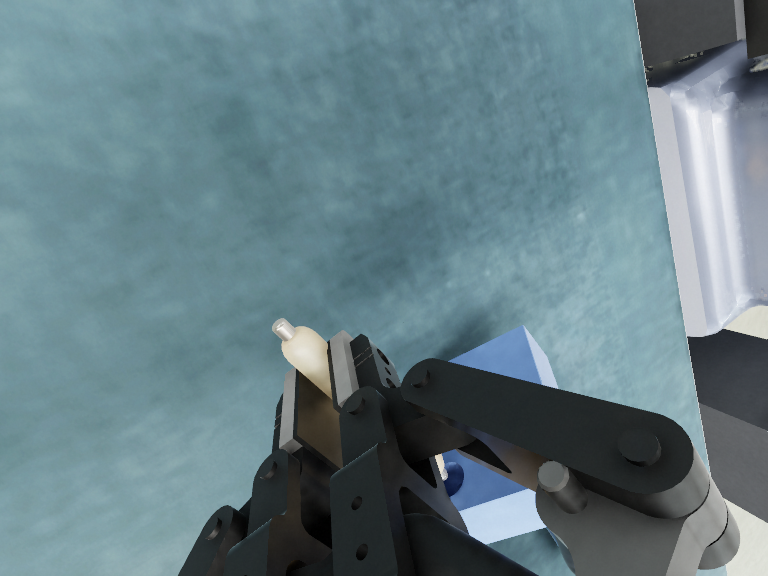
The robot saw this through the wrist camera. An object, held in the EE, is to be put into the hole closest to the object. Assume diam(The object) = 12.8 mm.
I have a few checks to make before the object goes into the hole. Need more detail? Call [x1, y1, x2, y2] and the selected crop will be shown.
[390, 430, 490, 530]
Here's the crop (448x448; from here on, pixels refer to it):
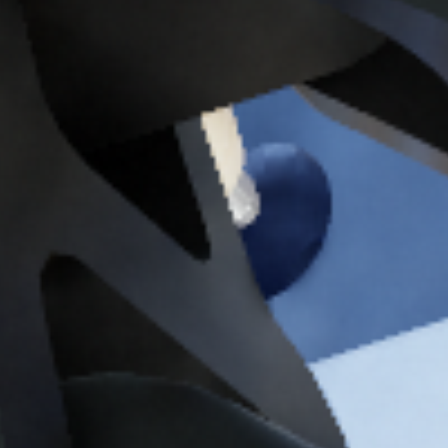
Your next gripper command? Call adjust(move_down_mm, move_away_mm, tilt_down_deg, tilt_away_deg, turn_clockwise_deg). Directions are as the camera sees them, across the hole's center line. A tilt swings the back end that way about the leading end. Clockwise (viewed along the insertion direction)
adjust(-0.2, 0.5, 0, 1, 0)
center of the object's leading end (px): x=245, y=210
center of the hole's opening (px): x=260, y=221
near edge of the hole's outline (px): x=310, y=266
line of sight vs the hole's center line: 43.5°
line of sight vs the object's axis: 42.7°
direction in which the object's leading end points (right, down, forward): [0.60, 0.68, 0.43]
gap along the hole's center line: 2.9 mm
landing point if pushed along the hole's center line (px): x=262, y=225
